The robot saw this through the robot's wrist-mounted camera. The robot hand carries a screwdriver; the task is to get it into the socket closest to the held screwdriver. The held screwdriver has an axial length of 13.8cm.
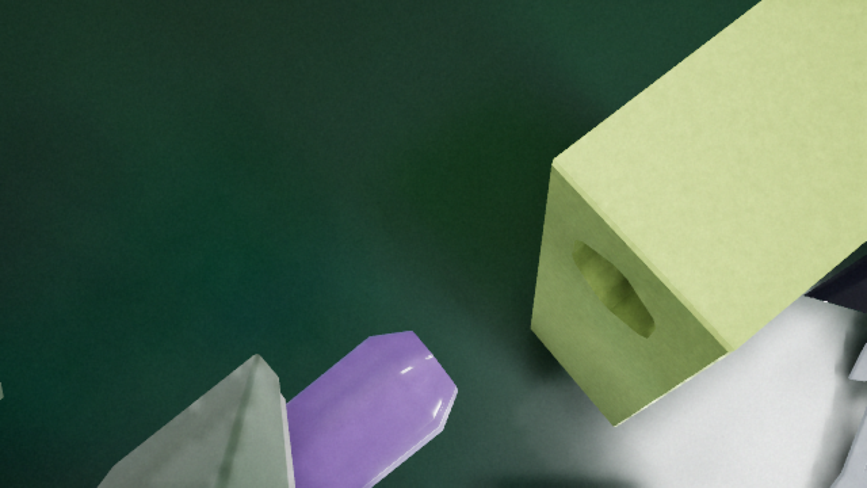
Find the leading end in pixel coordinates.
(435, 360)
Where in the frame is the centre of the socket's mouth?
(611, 289)
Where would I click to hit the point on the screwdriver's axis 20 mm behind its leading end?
(317, 455)
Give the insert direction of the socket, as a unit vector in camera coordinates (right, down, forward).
[0.79, -0.60, 0.13]
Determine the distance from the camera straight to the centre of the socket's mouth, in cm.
10.7 cm
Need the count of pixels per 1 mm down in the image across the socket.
7.2
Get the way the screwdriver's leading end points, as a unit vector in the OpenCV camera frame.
[0.78, -0.61, 0.14]
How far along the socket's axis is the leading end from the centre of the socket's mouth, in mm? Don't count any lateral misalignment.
26 mm
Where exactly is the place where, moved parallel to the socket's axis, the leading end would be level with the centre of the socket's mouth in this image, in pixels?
(580, 246)
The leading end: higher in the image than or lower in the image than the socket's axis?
higher
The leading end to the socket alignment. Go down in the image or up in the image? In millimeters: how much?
down, 7 mm
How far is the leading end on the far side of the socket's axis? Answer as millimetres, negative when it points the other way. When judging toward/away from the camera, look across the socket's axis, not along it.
-2
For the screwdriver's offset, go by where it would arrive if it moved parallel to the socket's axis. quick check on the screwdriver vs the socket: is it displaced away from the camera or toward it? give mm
toward the camera, 2 mm
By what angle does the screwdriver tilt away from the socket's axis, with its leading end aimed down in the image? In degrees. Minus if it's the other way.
-1
